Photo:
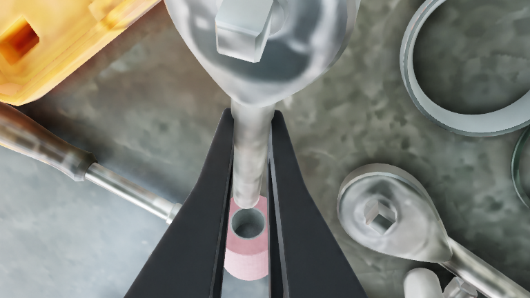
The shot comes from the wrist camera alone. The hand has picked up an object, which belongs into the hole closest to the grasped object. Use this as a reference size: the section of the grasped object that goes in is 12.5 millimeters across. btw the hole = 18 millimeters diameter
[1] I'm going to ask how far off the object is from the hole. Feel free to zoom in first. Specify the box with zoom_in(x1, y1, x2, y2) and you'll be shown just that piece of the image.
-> zoom_in(160, 130, 300, 270)
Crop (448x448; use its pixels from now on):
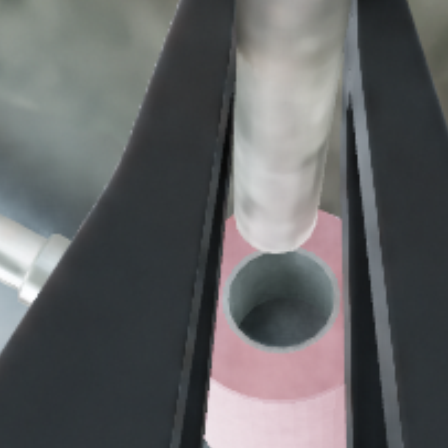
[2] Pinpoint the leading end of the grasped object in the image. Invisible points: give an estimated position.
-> (275, 216)
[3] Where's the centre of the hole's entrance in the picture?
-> (281, 297)
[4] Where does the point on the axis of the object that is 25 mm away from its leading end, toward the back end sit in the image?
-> (280, 156)
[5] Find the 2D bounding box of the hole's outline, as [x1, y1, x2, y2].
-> [228, 251, 333, 346]
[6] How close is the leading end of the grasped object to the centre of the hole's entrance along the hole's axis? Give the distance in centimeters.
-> 2.9 cm
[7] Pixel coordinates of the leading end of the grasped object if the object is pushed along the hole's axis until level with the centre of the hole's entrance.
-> (281, 299)
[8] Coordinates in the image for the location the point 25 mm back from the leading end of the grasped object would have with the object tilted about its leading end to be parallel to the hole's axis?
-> (269, 128)
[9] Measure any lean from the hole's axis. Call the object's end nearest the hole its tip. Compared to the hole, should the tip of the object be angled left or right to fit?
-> Right.
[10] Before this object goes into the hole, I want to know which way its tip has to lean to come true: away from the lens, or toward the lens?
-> Toward the lens
